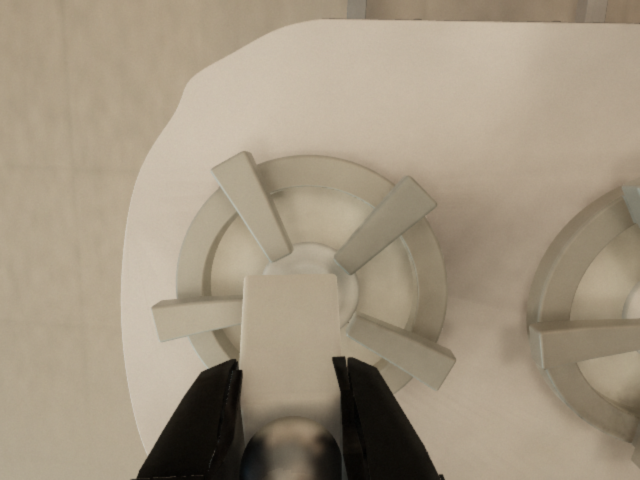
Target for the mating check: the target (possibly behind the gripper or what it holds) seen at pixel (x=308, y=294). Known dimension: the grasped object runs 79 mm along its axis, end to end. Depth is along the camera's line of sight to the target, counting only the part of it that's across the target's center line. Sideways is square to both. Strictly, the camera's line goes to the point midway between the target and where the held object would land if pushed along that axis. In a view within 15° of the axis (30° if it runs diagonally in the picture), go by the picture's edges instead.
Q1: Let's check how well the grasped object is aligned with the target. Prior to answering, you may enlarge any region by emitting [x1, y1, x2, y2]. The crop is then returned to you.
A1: [110, 140, 450, 480]
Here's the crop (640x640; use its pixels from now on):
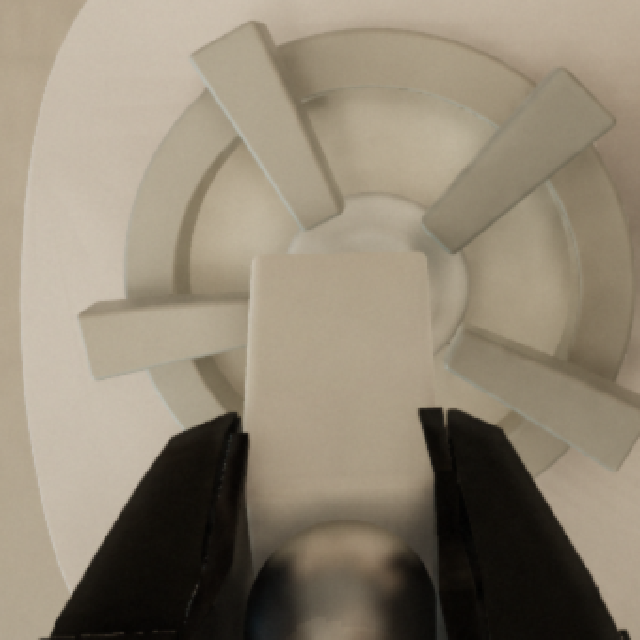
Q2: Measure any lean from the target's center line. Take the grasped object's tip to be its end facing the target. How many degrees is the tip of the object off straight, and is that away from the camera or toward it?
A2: 10°, toward the camera
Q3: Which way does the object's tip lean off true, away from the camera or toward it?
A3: Toward
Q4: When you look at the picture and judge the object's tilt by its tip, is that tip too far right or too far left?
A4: The tip is too far left.
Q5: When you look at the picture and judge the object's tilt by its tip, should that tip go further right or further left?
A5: The tip should go further right.
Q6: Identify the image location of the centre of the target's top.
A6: [373, 290]
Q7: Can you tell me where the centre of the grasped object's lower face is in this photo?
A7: [341, 325]
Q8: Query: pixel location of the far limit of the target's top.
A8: [349, 351]
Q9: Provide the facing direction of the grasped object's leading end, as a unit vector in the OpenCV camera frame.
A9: [-0.07, -0.39, 0.92]
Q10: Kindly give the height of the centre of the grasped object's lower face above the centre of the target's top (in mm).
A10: 26.3 mm
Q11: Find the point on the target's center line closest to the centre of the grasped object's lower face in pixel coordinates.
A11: [360, 327]
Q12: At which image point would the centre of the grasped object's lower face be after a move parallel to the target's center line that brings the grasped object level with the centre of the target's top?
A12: [356, 288]
